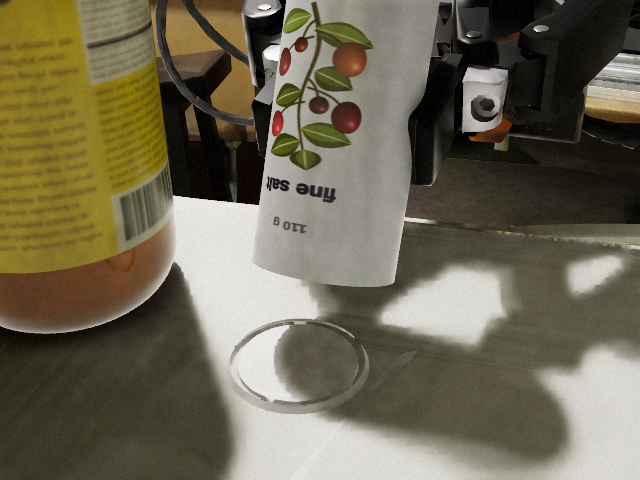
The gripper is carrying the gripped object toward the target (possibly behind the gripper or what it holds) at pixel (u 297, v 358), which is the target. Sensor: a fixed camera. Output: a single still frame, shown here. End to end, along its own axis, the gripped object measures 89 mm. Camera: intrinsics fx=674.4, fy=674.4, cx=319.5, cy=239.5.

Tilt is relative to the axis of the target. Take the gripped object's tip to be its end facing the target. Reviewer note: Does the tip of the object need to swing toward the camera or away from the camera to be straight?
The tip needs to swing 21° away from the camera.
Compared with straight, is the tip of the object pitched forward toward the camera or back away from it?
The tip is pitched forward toward the camera.
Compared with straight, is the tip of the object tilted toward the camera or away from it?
The tip is tilted 21° toward the camera.
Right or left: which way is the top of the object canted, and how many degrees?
Right, 9 degrees
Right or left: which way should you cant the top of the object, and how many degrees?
Left, 9 degrees
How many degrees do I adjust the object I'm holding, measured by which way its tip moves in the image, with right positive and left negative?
9°
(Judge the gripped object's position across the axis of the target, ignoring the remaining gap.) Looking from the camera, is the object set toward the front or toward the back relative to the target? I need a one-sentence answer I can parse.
It is set toward the back.
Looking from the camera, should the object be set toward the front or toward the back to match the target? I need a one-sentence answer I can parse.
It should be set toward the front.
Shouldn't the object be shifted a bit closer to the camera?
Yes
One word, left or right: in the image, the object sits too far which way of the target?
right
